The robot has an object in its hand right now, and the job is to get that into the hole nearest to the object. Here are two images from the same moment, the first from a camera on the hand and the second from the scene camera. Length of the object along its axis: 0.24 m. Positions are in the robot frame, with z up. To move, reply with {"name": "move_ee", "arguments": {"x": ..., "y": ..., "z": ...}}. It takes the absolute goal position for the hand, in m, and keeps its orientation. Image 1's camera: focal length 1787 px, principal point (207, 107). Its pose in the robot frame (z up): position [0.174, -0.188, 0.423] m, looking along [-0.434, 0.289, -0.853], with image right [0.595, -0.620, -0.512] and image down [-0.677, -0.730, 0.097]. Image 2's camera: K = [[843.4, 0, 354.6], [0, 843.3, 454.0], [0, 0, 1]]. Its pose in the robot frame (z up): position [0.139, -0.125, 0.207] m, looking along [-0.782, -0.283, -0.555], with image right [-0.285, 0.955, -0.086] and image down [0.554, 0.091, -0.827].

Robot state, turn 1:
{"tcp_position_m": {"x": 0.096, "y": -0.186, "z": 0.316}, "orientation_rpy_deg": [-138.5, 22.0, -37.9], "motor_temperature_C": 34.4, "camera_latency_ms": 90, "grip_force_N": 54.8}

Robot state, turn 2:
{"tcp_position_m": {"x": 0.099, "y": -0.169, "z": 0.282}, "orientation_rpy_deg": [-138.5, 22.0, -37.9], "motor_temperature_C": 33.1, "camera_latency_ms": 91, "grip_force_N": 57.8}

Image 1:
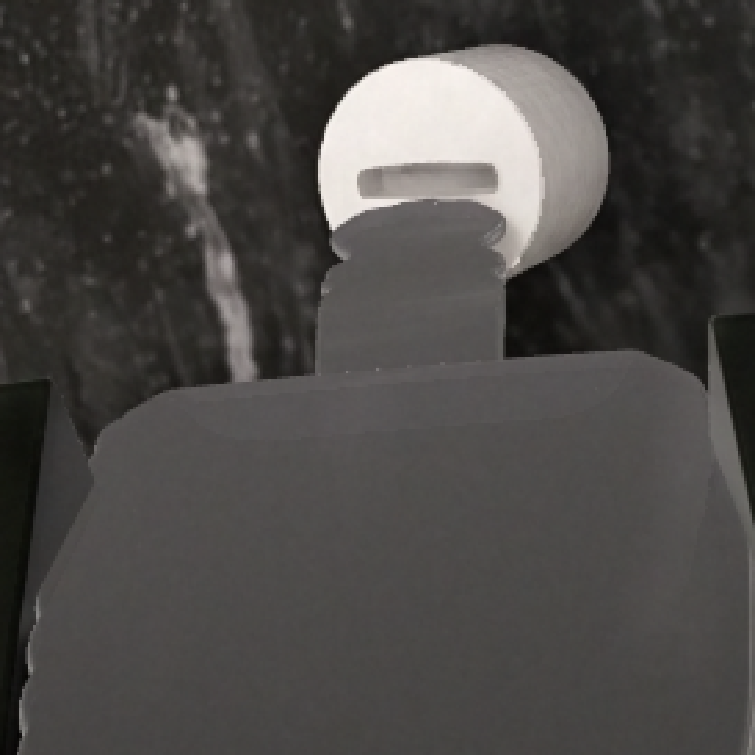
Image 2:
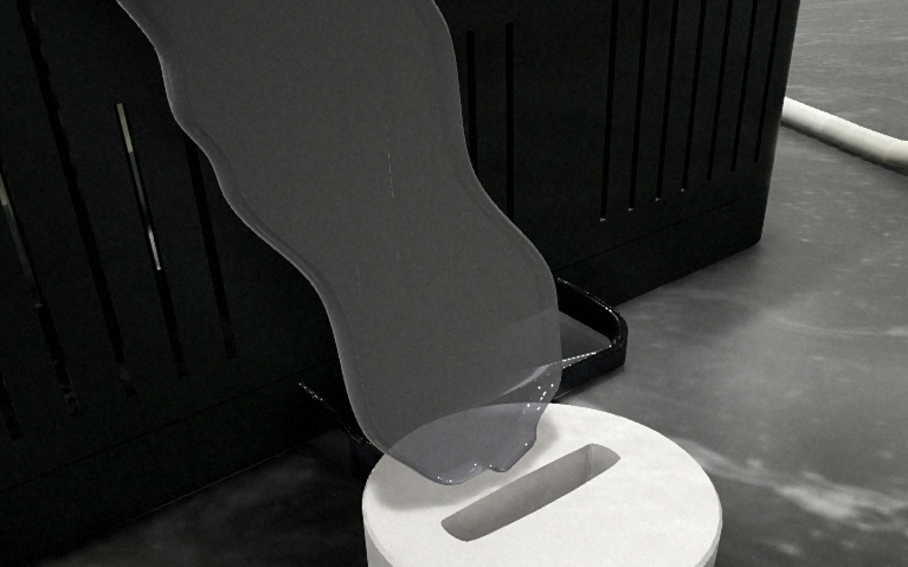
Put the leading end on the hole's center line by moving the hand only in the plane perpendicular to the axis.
{"name": "move_ee", "arguments": {"x": 0.102, "y": -0.166, "z": 0.282}}
